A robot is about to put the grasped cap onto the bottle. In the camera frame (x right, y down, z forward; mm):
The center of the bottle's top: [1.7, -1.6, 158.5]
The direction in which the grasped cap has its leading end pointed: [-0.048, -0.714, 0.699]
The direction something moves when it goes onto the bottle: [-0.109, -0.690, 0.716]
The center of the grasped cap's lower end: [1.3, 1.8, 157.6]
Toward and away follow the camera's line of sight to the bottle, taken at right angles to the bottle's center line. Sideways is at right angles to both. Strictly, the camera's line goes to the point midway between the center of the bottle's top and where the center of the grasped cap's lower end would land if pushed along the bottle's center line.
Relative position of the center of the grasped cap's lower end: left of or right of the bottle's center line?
left
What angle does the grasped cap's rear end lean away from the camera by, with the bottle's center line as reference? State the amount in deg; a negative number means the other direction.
1
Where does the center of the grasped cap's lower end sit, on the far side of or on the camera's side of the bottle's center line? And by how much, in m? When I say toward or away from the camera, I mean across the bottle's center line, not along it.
far side, 0.0017 m
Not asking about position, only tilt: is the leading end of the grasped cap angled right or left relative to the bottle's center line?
right
